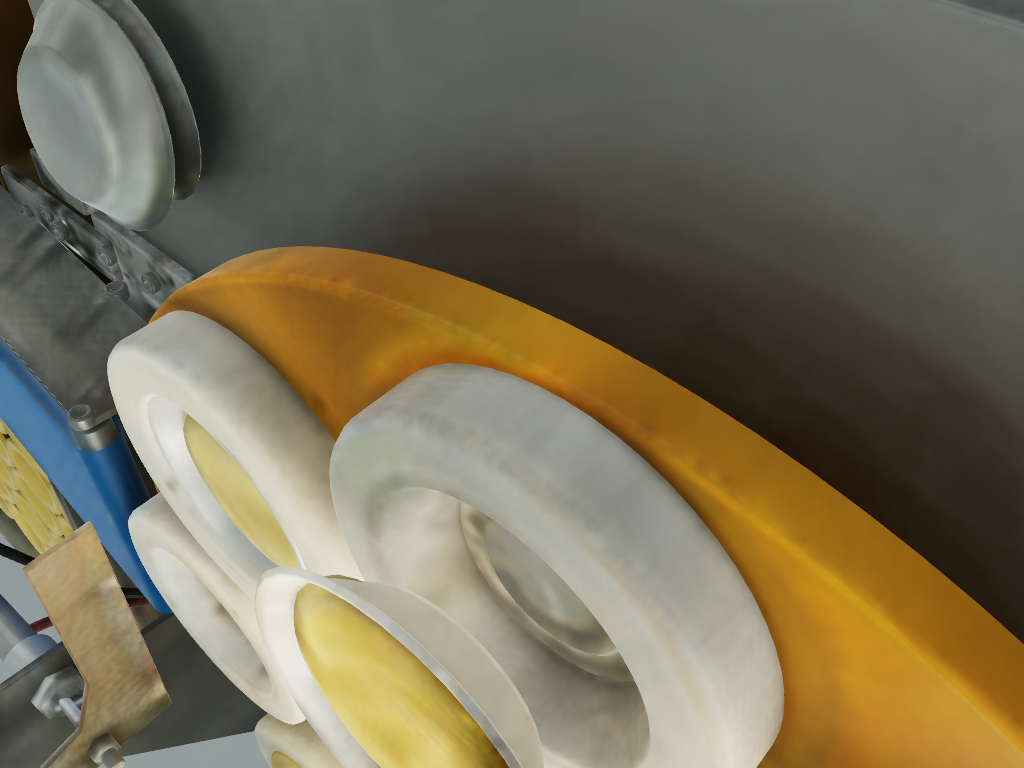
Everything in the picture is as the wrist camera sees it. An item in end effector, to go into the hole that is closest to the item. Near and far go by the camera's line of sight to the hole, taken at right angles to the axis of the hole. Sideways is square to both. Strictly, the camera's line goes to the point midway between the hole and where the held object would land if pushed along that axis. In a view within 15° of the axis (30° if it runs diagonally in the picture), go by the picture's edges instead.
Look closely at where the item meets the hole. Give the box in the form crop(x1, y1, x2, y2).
crop(270, 218, 820, 768)
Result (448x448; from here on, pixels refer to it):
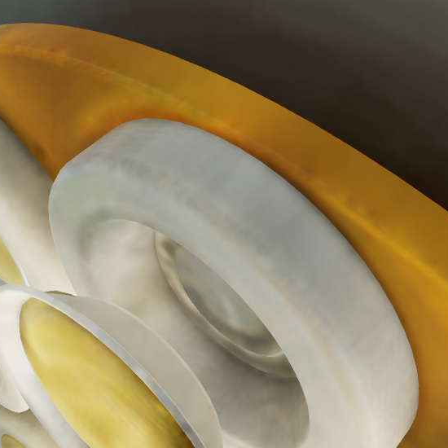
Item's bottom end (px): (143, 377)
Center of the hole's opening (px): (190, 339)
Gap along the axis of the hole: 1.53 cm
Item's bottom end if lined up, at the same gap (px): (146, 382)
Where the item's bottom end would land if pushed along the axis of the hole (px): (187, 334)
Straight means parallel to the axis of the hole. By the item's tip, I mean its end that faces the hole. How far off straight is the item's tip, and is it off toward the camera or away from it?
3°, away from the camera
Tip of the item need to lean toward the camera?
Yes
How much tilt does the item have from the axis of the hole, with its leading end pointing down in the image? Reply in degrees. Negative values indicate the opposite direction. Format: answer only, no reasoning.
-2
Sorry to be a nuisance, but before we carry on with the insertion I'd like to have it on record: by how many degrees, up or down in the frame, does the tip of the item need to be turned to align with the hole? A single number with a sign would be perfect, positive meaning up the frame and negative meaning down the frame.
-2°
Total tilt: 3°
